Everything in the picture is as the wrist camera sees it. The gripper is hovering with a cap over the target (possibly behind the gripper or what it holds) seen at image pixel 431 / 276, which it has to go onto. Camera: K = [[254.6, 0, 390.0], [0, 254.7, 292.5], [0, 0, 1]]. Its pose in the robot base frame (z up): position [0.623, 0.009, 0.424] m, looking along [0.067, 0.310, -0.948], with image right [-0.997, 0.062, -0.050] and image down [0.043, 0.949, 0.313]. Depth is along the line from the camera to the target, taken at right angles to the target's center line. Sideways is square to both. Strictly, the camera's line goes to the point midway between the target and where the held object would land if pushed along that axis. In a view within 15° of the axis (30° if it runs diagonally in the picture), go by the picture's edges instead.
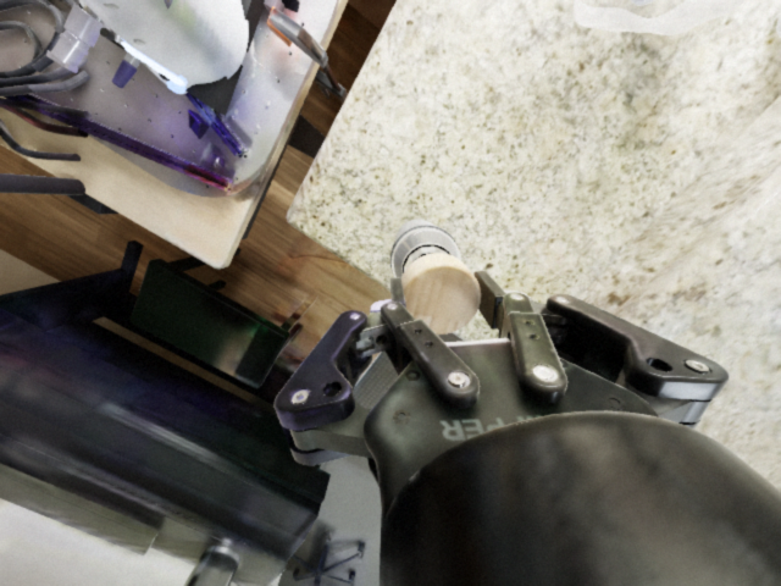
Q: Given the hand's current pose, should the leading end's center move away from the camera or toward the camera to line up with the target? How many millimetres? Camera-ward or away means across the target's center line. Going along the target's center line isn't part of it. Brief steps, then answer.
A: Leading end at x=434, y=287, target at x=431, y=276
Gap along the axis ≈ 25.5 mm
Pushed straight on, it lands at x=431, y=277
Its miss has a component of 0.6 px away from the camera
Scale that way ≈ 1.22 px/mm
Offset = 0.6 / 1.22 = 0.5 mm
So: Toward, 0.5 mm
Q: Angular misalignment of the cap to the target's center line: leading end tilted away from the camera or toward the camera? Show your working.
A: If it were straight, the cap would be seen about 18° from end-on
It's seen about 27° from end-on
Its tail end leans 27 - 18 = 9° away from the camera, so its leading end points toward the camera
So: Toward
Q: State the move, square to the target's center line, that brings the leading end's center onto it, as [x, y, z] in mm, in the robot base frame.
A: [-0.1, -0.6, 0.0]
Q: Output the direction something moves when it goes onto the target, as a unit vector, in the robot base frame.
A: [0.00, 0.00, -1.00]
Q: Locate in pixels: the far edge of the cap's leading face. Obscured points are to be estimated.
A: x=446, y=315
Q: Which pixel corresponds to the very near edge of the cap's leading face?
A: x=422, y=255
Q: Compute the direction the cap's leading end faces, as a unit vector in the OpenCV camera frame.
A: [-0.03, -0.43, 0.90]
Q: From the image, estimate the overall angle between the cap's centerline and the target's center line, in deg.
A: 9°
